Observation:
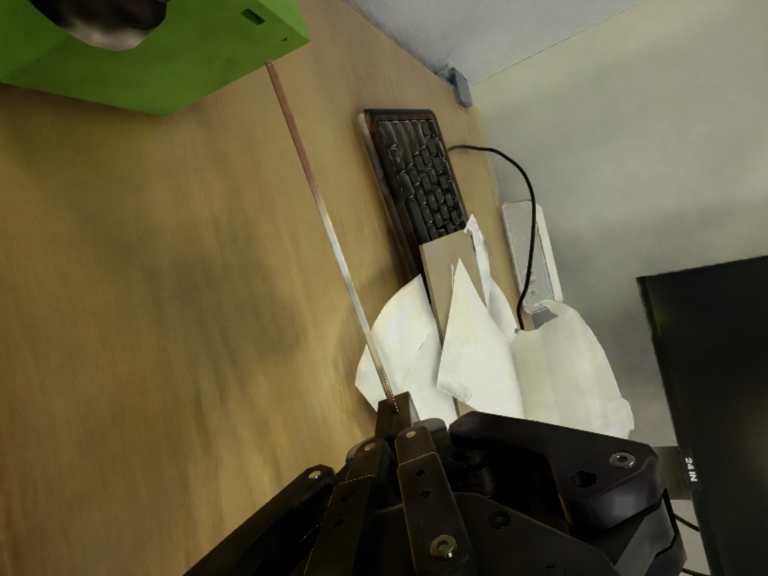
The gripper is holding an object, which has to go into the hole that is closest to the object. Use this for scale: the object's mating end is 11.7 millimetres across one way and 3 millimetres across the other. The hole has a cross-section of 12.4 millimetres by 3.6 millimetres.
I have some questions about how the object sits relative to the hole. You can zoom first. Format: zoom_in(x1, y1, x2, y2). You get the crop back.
zoom_in(170, 0, 390, 220)
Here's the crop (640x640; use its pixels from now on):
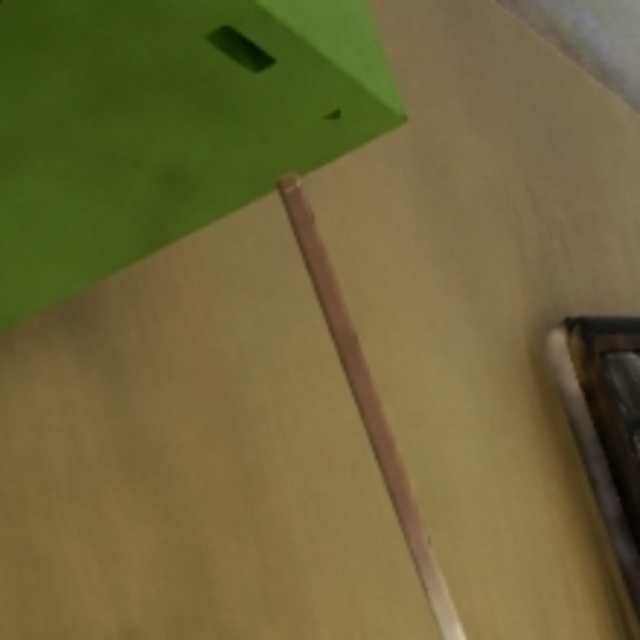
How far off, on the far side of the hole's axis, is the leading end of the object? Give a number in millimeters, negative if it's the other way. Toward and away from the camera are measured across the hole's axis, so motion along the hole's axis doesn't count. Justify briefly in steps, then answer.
Leading end at (289, 186), hole at (241, 50)
Gap along the axis ≈ 14.9 mm
Pushed straight in, it lands at (245, 64)
Its miss has a component of 14.6 px farther from the camera
Scale that way ≈ 4.43 px/mm
Offset = 14.6 / 4.43 = 3.3 mm
So: 3.3
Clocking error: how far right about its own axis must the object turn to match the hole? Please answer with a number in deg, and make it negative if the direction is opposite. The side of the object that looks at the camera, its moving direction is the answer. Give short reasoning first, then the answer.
Across its leading end, its midline runs from (278, 189) to (301, 182)
Matched to the hole, that would run from (279, 191) to (299, 181)
So it's rolled about 22° right
So: -22
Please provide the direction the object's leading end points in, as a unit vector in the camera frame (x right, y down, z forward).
[-0.33, -0.93, -0.15]
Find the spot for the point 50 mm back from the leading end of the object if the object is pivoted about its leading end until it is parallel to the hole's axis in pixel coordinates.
(429, 571)
